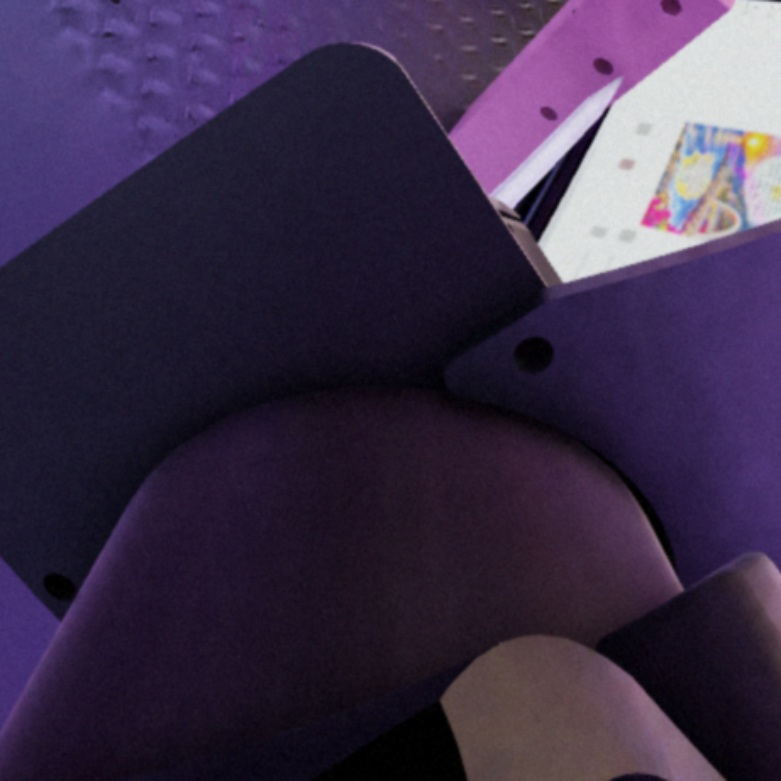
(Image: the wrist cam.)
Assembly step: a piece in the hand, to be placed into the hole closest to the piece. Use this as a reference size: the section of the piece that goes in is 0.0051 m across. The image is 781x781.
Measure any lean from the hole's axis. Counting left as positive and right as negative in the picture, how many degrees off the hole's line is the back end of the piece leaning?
8°
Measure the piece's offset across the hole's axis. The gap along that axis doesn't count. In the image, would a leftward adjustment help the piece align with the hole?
Yes
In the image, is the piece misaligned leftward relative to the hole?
No
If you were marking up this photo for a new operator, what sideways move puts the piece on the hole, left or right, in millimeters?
Left, 6.8 mm
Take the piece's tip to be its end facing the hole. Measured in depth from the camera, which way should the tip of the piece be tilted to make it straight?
Toward the camera
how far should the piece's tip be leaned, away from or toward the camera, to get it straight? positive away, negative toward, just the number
-11°
